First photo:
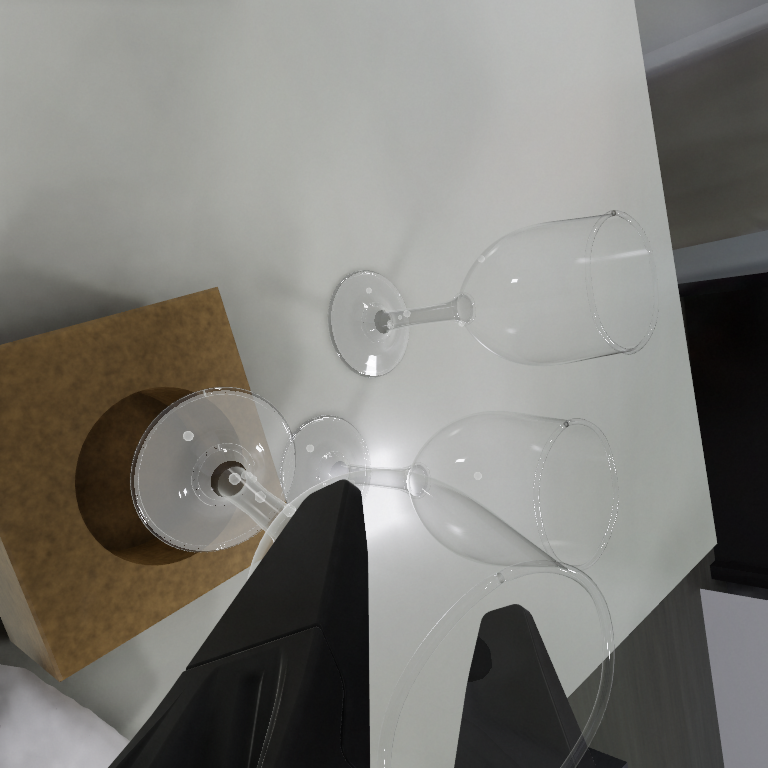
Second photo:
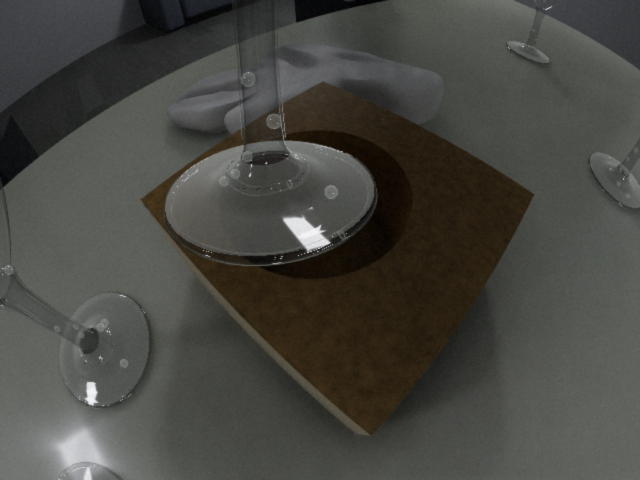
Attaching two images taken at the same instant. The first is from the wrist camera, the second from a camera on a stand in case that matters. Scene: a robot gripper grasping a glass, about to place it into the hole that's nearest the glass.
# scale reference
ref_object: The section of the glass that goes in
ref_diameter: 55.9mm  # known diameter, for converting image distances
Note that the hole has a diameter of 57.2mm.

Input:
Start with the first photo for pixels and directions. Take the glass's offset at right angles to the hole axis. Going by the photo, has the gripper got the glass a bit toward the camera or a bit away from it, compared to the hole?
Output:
A bit away from the camera, 13.2 mm.
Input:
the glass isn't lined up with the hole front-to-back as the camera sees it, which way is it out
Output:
back, away from the camera
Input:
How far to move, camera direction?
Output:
13.2 mm toward the camera.
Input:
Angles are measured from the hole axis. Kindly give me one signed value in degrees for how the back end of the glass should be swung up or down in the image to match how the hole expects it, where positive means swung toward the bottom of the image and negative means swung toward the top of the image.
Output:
-15°
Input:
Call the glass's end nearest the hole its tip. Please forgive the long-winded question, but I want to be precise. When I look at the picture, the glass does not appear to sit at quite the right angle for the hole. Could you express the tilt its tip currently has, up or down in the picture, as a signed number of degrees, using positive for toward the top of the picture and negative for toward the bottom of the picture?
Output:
+15°
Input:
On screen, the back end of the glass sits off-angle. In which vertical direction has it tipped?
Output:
Down
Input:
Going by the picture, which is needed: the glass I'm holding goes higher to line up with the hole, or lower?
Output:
lower
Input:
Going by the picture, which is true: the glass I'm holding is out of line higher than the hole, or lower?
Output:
higher
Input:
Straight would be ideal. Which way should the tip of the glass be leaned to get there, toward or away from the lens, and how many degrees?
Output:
Toward the lens, 7°
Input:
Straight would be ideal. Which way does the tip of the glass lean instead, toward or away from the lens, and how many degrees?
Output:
Away from the lens, 7°
